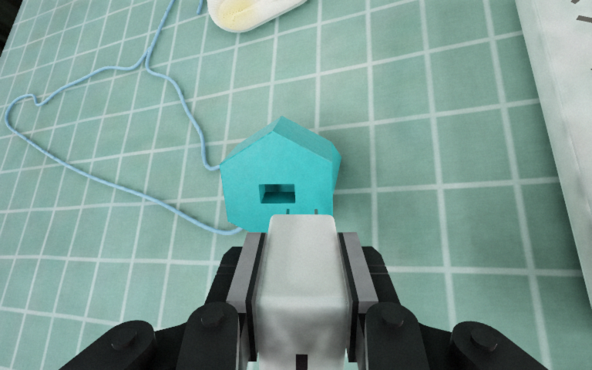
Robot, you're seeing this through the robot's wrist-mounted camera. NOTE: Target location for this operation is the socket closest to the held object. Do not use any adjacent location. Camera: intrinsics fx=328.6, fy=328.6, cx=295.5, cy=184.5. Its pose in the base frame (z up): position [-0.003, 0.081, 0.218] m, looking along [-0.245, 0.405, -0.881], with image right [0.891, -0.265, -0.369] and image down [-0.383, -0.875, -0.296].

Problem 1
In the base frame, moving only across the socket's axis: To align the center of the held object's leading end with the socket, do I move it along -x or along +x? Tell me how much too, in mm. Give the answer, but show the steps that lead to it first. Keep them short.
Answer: Move right ≈ -14.2 mm, along [0.77, -0.46, -0.44]
Move farther from the camera ≈ 4.2 mm, along [-0.63, -0.56, -0.53]
x: -14.2 × 0.77 + 4.2 × -0.63 = -13.6 mm
=> -x, 13.6 mm
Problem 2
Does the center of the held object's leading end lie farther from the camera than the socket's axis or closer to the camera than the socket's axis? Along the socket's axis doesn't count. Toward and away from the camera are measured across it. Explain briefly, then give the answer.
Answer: Leading end at (302, 214), socket at (277, 193)
Gap along the axis ≈ 23.9 mm
Pushed straight in, it lands at (305, 193)
Its miss has a component of 7.3 px closer to the camera
Scale that way ≈ 1.73 px/mm
Offset = 7.3 / 1.73 = 4.2 mm
=> closer
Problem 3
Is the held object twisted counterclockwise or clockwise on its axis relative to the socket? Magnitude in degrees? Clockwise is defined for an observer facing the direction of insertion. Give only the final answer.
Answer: clockwise, 3°
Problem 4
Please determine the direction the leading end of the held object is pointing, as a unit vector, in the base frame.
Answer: [-0.06, 0.71, -0.70]
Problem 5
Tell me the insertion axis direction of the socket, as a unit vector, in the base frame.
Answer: [0.00, 0.69, -0.73]
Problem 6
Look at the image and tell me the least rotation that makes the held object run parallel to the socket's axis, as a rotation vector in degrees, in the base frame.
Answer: [-2, -2, -2]
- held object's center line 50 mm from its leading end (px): (302, 289)
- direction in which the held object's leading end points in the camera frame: [0.02, -0.39, 0.92]
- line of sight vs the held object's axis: 28°
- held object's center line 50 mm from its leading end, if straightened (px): (291, 288)
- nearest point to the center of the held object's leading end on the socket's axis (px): (269, 215)
